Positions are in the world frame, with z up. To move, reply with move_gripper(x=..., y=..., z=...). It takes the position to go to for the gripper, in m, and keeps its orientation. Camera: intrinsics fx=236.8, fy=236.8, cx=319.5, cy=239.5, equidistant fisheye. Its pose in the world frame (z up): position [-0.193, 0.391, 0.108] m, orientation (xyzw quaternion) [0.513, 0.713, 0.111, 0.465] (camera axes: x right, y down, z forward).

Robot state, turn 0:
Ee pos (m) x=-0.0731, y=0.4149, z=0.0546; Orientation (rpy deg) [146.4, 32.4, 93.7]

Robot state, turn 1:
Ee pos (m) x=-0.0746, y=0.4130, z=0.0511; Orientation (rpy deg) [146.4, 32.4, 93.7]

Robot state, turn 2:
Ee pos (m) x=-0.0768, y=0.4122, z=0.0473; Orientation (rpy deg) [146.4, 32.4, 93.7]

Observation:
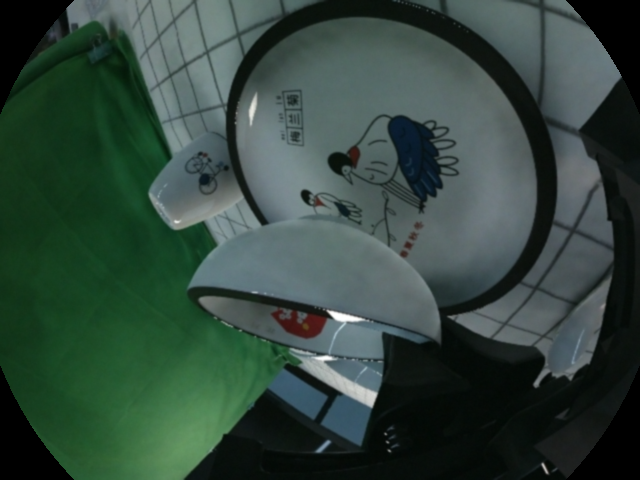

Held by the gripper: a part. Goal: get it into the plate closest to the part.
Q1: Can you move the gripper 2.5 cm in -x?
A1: move_gripper(x=-0.1018, y=0.4122, z=0.0473)
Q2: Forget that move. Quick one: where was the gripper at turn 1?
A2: x=-0.0746, y=0.4130, z=0.0511
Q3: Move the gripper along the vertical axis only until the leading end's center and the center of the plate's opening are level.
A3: move_gripper(x=-0.0768, y=0.4122, z=0.0340)
